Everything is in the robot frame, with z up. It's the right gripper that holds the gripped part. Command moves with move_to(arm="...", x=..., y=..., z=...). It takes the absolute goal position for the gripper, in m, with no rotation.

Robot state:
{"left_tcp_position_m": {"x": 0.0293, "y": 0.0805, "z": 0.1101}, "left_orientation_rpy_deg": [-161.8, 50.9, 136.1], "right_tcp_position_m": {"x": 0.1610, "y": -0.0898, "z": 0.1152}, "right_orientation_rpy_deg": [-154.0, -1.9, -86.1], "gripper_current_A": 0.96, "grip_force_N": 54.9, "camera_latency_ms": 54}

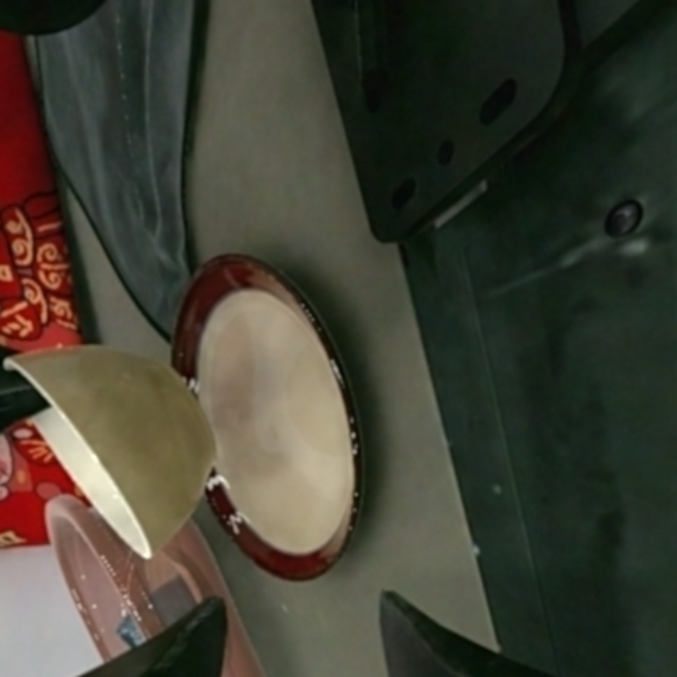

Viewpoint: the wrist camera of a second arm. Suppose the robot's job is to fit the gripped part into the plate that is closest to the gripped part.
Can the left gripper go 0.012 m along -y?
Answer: move_to(arm="left", x=0.0293, y=0.0685, z=0.1101)
